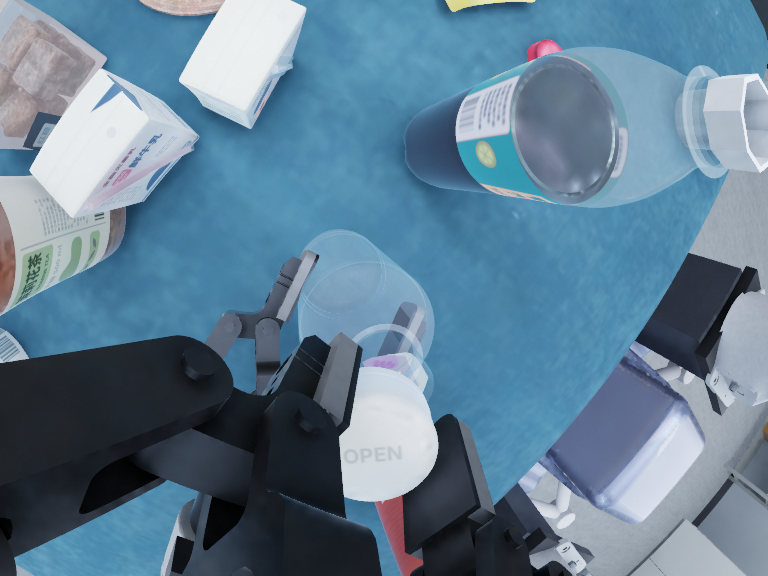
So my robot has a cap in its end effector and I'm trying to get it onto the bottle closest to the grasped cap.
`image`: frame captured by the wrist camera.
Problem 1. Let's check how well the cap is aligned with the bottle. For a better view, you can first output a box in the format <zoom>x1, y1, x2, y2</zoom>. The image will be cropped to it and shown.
<zoom>210, 260, 460, 510</zoom>
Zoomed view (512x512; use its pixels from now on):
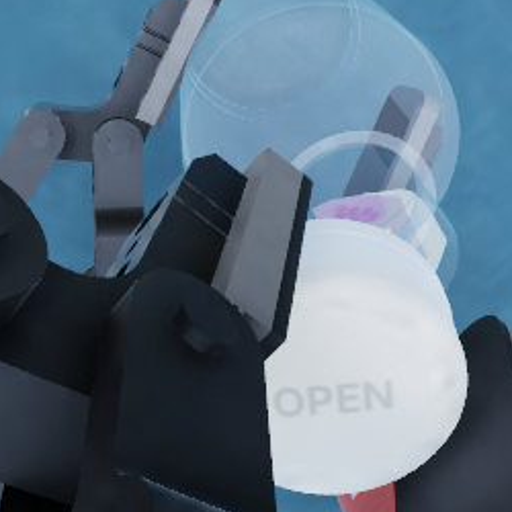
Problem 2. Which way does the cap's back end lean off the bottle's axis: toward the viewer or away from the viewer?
toward
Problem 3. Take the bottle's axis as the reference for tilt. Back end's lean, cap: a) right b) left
b
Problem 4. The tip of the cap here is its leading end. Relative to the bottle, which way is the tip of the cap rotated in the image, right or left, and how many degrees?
Right, 6 degrees
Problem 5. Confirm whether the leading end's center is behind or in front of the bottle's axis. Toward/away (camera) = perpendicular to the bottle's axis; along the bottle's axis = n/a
in front
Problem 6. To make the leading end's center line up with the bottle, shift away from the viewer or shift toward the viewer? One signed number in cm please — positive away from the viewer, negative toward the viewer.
0.48
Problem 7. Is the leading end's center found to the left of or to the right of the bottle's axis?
left
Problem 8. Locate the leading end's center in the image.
x=328, y=329
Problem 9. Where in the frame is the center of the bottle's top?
x=357, y=212
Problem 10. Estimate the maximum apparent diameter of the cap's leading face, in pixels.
243
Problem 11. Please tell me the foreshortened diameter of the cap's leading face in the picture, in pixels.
208
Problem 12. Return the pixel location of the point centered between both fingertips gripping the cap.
x=354, y=319
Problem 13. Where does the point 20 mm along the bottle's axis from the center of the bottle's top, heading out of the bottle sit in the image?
x=385, y=269
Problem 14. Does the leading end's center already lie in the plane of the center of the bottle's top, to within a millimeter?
no
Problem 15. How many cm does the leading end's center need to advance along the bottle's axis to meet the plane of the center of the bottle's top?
3.54 cm
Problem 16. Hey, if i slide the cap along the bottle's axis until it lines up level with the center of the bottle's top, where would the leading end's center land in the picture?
x=290, y=214
